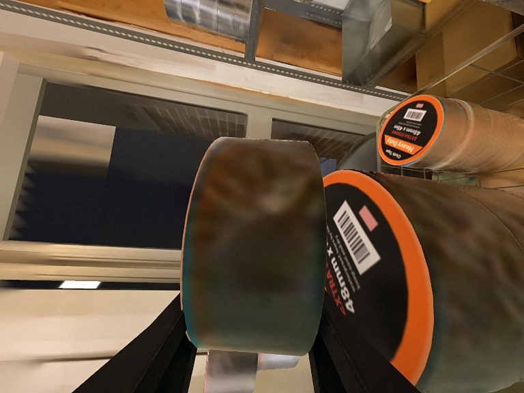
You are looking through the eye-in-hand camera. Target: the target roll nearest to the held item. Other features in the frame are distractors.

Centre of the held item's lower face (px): (296, 236)
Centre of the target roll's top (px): (329, 261)
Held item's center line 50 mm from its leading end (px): (225, 232)
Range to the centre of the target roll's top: 13.4 cm
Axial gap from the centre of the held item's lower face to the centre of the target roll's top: 21.5 mm
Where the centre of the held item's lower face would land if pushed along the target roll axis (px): (324, 238)

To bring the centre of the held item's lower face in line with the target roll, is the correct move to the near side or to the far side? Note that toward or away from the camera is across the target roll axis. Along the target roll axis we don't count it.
Near side

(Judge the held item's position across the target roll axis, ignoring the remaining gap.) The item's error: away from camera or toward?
Away from the camera.

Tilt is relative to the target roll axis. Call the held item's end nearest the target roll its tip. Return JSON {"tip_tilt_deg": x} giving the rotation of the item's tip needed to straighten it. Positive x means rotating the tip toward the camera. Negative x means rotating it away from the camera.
{"tip_tilt_deg": -11}

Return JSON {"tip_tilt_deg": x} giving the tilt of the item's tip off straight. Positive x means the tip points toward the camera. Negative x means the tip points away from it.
{"tip_tilt_deg": 11}

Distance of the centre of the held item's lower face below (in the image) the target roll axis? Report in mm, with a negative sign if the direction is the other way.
-15.5
